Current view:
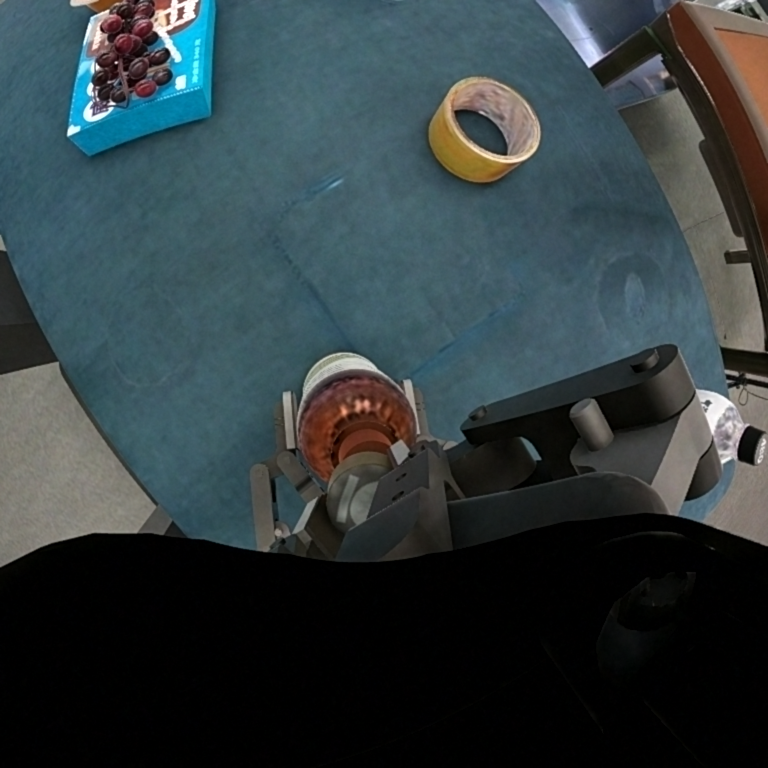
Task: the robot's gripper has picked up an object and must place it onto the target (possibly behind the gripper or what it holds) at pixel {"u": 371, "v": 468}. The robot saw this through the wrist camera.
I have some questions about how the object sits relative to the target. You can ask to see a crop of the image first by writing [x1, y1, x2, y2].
[300, 410, 440, 550]
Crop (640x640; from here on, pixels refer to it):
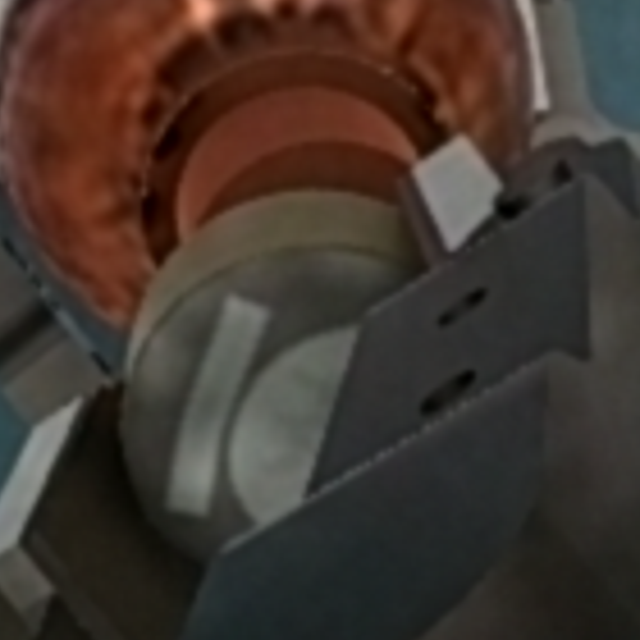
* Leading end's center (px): [315, 369]
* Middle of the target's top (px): [325, 269]
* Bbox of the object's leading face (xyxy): [130, 189, 500, 538]
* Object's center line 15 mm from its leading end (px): [318, 427]
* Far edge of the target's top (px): [362, 385]
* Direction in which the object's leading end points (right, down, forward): [-0.05, -0.02, 1.00]
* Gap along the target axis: 15.3 mm
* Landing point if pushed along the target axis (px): [293, 296]
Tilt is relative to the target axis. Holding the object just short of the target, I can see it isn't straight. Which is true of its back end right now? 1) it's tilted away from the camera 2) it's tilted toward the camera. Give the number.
2
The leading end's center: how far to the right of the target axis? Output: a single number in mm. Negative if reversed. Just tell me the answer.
-3.5
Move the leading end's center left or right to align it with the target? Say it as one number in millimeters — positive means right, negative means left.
3.5
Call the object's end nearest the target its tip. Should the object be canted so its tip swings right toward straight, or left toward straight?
Left
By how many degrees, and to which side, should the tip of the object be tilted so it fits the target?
4° to the left
